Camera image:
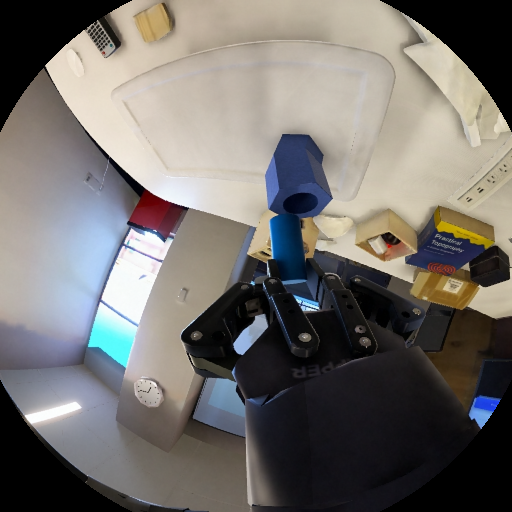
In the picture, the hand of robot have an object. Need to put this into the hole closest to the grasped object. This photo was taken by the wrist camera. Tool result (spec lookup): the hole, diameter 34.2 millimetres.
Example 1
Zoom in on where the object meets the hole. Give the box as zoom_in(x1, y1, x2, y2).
zoom_in(220, 150, 360, 290)
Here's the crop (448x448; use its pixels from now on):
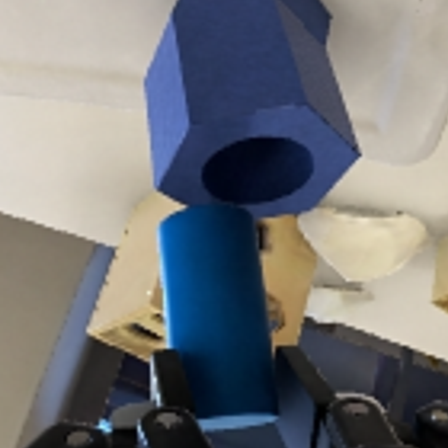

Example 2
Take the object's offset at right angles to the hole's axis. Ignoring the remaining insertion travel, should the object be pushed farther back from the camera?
No.

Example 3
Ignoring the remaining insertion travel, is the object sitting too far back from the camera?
Yes.

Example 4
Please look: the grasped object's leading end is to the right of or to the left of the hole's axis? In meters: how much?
left, 0.0178 m

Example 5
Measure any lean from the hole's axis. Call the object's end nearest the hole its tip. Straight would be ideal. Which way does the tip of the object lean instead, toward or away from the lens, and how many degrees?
Toward the lens, 6°

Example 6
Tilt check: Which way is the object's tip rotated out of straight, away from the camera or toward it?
The tip is rotated 6° toward the camera.

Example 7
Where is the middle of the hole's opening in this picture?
(258, 172)

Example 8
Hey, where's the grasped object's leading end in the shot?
(206, 225)

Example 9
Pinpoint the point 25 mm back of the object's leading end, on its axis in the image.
(215, 304)

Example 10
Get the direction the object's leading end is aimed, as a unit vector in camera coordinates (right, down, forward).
[-0.05, -0.96, 0.26]

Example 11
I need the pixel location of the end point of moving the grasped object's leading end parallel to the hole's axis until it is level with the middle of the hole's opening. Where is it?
(202, 194)

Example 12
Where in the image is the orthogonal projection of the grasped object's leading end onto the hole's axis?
(264, 204)
